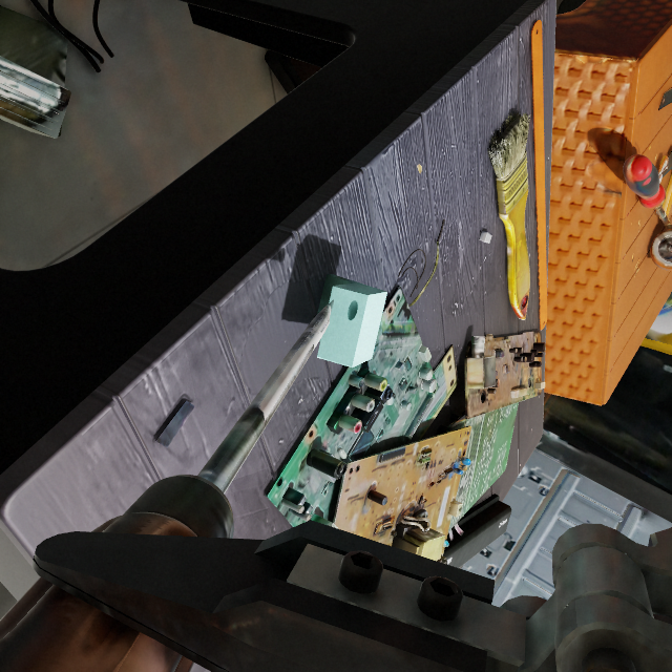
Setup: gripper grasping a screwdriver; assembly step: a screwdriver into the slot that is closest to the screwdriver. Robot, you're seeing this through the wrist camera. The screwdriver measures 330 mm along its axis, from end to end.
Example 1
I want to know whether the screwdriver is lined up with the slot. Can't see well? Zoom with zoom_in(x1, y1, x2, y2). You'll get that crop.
zoom_in(290, 250, 400, 360)
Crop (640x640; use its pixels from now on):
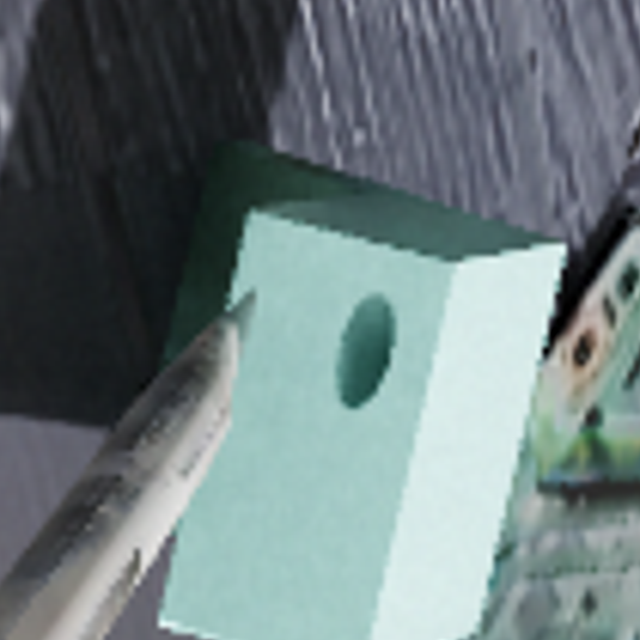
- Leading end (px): (246, 323)
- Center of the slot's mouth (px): (364, 351)
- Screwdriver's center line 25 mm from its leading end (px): (203, 388)
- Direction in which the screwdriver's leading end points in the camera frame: [0.13, -0.23, 0.97]
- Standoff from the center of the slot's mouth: 1.06 cm
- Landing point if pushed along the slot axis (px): (288, 315)
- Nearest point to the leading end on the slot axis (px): (325, 360)
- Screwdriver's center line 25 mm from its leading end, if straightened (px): (140, 344)
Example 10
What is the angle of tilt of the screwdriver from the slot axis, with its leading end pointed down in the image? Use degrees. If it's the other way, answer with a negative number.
-10
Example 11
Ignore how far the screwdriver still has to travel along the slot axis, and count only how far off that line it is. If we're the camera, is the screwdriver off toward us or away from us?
away from us
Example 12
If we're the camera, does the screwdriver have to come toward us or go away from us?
toward us
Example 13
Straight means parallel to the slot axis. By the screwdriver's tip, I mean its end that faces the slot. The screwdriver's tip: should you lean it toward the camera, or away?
toward
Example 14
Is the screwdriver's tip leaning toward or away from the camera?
It's leaning away from the camera.
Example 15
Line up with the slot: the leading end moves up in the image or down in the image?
Down
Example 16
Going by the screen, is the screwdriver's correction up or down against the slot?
The correction is down on the screen.
